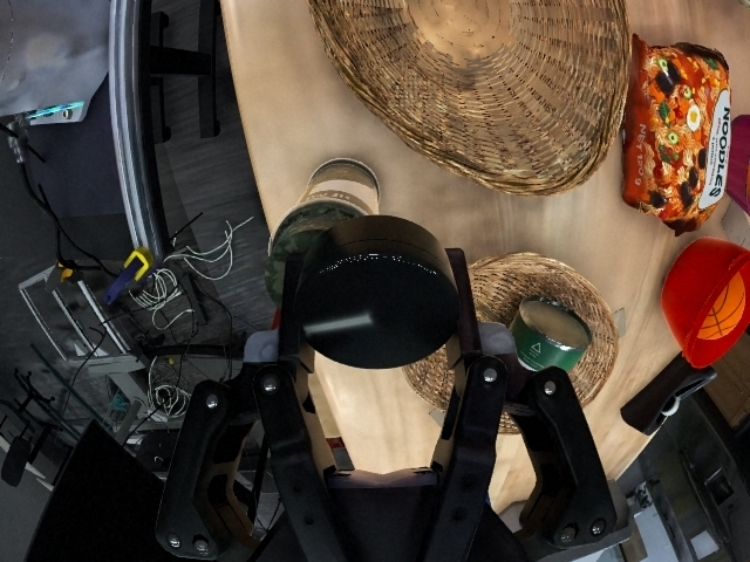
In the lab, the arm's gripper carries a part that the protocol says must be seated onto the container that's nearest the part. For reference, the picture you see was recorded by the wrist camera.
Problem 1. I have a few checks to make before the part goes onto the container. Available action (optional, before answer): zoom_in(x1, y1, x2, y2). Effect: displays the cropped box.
zoom_in(160, 40, 580, 460)
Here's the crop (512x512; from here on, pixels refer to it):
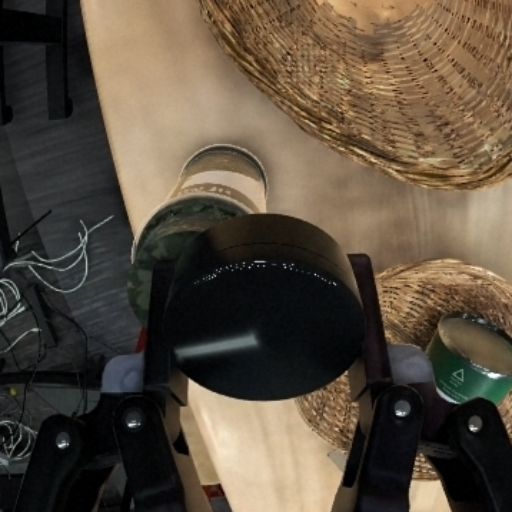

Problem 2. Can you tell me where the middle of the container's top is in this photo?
[194, 296]

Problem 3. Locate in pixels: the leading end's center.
[263, 292]

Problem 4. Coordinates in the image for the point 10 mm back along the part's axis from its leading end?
[264, 317]

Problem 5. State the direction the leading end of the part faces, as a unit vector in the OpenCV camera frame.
[0.00, -0.64, 0.77]

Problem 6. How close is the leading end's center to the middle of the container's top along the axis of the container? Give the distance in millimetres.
5.5 mm

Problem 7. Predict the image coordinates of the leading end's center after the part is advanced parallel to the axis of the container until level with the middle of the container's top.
[263, 282]

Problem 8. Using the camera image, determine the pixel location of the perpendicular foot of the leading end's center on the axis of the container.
[192, 306]

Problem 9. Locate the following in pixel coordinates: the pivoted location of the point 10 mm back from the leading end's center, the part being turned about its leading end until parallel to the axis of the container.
[264, 312]

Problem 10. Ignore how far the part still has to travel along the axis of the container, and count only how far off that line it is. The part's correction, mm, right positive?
-19.3 mm

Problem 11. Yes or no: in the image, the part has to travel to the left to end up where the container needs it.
Yes

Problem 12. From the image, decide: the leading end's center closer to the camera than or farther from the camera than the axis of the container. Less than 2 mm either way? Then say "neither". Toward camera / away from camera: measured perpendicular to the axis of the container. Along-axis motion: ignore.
closer

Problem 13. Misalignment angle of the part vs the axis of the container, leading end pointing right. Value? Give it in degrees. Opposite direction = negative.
-1

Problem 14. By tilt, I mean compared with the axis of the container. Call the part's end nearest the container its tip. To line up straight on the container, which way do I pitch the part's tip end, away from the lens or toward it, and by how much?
Away from the lens, 9°

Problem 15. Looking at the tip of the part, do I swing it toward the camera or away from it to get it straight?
Away
